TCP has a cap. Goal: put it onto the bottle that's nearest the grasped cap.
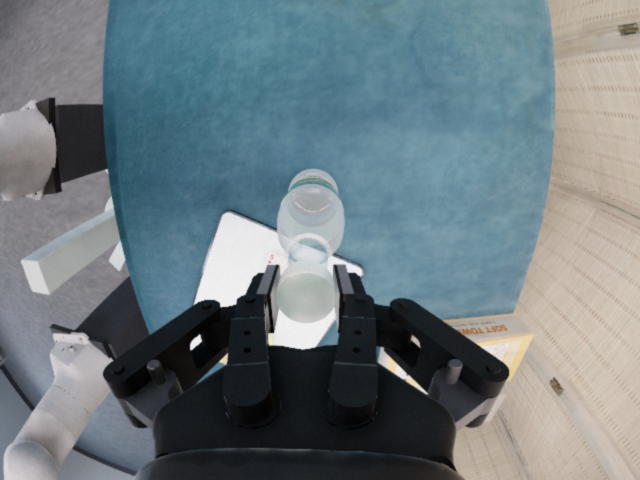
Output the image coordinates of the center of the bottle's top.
(307, 267)
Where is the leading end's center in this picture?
(306, 284)
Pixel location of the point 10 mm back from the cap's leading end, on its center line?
(306, 293)
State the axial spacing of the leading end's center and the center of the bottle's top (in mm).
13.9
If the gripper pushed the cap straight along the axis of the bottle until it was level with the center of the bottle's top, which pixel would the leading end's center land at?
(307, 273)
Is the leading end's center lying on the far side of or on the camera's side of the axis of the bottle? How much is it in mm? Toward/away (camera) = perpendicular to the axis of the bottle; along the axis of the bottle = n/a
3.7 mm to the far side
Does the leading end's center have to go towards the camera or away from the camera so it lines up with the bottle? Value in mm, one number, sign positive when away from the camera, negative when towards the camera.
-3.7
